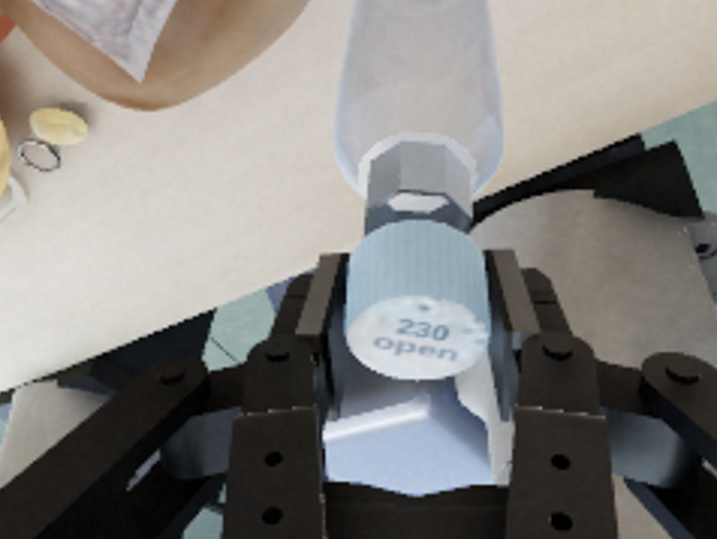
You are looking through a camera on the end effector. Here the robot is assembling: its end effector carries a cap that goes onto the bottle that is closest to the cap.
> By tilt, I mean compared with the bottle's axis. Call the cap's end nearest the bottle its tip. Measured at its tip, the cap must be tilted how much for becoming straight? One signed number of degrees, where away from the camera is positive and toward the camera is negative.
-4°
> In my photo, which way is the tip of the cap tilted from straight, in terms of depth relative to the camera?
Away from the camera
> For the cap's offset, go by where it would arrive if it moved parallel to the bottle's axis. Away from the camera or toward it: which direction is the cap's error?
Away from the camera.
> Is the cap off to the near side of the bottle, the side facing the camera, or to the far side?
far
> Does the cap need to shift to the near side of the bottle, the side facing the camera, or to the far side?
near
